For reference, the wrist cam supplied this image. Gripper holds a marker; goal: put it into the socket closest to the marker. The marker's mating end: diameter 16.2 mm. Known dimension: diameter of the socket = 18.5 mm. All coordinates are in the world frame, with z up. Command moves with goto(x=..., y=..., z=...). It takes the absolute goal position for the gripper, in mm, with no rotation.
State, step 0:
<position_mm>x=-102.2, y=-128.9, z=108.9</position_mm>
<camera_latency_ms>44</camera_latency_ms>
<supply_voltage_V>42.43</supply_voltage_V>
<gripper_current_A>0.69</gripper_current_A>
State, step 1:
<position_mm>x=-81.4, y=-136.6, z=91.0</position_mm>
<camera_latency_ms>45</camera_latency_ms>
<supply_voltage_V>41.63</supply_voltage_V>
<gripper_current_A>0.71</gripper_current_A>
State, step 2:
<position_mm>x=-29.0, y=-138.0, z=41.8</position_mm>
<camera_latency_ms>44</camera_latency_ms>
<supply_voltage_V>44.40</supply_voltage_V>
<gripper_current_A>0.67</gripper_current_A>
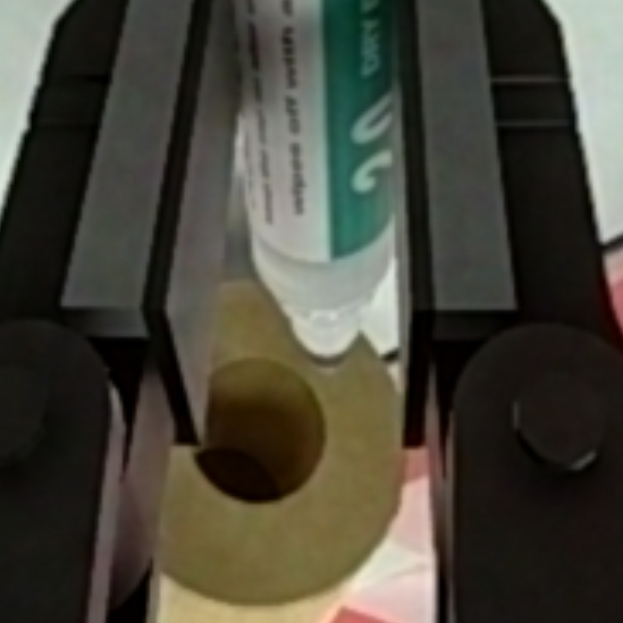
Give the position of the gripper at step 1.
x=-81.4, y=-136.6, z=91.0
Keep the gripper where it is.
goto(x=-29.0, y=-138.0, z=41.8)
